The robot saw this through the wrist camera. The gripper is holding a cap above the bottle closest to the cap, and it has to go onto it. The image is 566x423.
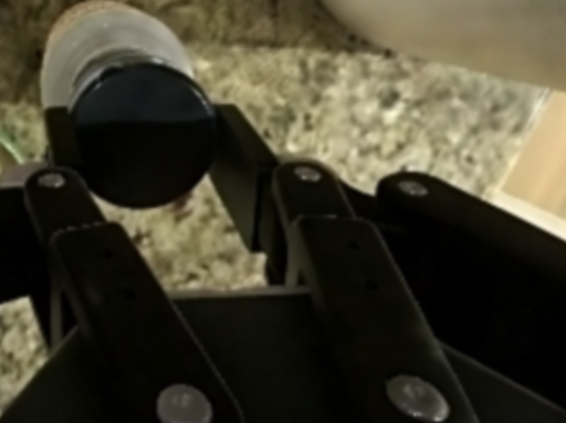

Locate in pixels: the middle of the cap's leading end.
(134, 122)

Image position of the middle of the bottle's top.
(125, 101)

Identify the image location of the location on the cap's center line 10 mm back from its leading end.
(140, 134)

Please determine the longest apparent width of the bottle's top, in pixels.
110

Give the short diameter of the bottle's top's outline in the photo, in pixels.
107

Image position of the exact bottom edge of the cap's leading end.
(132, 189)

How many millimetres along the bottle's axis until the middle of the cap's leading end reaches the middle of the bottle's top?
Unclear from nearly end-on: about 0 to 11 mm. A look from the side would settle it.

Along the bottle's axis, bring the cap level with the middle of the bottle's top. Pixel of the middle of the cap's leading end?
(132, 117)

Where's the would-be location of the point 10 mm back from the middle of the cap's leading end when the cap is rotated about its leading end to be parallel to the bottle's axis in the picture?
(139, 131)

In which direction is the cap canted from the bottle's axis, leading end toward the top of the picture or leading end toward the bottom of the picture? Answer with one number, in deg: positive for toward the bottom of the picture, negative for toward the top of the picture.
-5

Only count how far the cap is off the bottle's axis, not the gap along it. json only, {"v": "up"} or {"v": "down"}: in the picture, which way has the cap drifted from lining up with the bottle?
{"v": "down"}
